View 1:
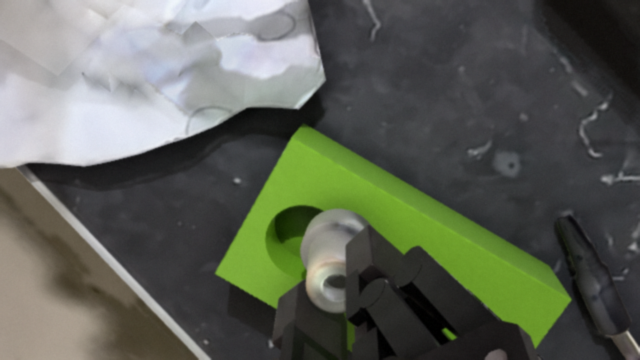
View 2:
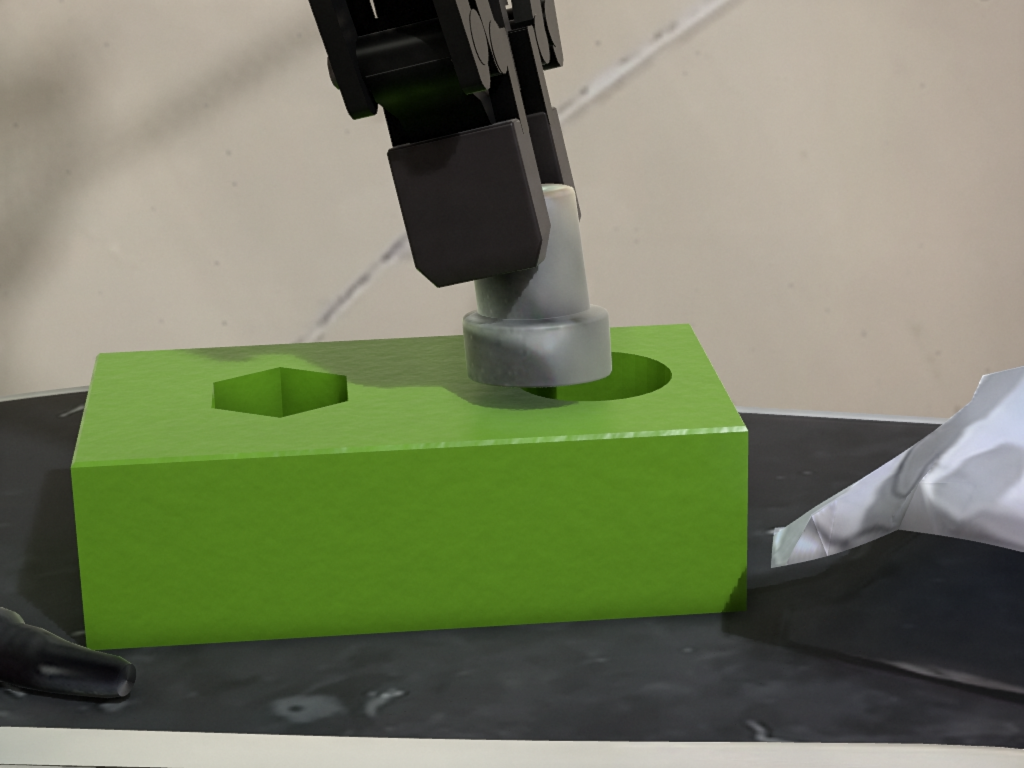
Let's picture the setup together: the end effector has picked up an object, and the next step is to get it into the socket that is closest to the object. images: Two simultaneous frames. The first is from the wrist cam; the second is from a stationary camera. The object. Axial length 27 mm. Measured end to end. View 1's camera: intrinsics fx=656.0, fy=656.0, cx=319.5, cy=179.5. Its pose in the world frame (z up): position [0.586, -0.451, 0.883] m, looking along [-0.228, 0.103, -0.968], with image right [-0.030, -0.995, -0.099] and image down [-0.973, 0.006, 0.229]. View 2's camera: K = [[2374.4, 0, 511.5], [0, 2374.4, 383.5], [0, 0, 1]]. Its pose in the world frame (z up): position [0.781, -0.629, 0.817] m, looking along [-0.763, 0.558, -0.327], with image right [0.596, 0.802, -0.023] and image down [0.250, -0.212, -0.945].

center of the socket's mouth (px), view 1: (304, 243)
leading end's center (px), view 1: (341, 241)
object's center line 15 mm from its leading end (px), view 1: (333, 266)
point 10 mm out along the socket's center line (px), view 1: (300, 255)
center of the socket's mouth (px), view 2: (592, 375)
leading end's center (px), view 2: (539, 375)
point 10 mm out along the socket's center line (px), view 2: (591, 309)
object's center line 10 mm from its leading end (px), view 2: (537, 305)
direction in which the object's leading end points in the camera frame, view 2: [0.04, 0.98, 0.18]
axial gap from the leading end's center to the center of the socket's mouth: 3 mm
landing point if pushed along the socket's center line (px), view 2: (539, 394)
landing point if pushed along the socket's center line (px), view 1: (341, 237)

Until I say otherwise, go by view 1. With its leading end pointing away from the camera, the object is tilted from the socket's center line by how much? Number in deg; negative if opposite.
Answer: -8

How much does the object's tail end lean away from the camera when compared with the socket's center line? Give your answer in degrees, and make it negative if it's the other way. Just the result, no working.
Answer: 8

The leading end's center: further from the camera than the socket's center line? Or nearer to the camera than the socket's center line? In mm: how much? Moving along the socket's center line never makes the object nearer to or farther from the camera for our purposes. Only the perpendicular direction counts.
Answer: 5 mm nearer

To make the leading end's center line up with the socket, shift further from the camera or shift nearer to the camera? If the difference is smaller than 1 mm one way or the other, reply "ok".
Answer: further

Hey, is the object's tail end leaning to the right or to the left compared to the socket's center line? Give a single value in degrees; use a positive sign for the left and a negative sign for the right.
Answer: 2

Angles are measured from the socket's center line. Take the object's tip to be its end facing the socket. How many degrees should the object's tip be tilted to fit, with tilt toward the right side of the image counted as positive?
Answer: -2°

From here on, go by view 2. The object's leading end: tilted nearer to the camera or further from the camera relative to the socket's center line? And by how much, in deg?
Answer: 8 degrees nearer

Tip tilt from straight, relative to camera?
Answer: 8° toward the camera.
